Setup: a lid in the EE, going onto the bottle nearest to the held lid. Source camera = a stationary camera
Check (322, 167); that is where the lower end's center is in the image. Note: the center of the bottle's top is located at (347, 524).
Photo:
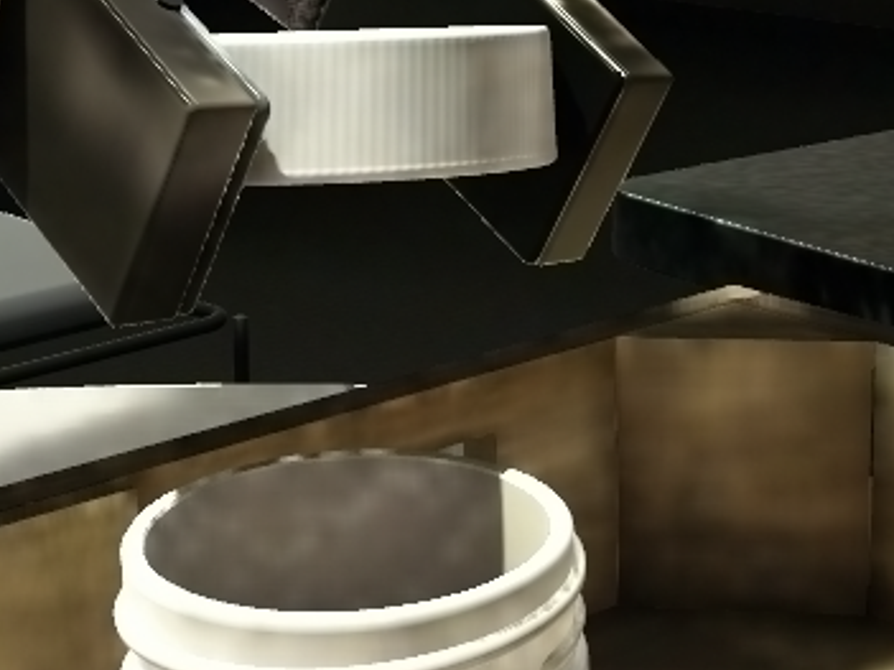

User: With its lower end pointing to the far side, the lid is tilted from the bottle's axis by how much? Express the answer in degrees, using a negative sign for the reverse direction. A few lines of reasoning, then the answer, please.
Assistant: Lower end at (322, 167)
10 mm back along its center line: (318, 49)
If it were straight, that would be at (317, 51)
The difference has a component of 3.1 px to the far side
At about 1.99 px/mm, that's 3.1 / 1.99 = 1.6 mm
Its tail end leans asin(1.6 / 10) = 9° that way, so its lower end points to the near side
So: -9
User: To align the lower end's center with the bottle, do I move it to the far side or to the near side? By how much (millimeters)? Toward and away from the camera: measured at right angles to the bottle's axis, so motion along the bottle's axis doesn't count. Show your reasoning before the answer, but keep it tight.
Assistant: Lower end at (322, 167), bottle at (347, 524)
Gap along the axis ≈ 22.2 mm
Pushed straight on, it lands at (334, 412)
Its miss has a component of 112.1 px to the far side
Scale that way ≈ 4.18 px/mm
Offset = 112.1 / 4.18 = 26.8 mm
So: 26.8 mm to the near side
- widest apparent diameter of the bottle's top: 455 px
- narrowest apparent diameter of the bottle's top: 169 px
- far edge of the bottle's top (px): (343, 447)
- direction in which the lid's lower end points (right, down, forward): [0.03, 0.99, 0.12]
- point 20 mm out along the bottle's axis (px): (335, 274)
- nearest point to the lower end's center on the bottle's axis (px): (334, 245)
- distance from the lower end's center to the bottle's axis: 26.8 mm
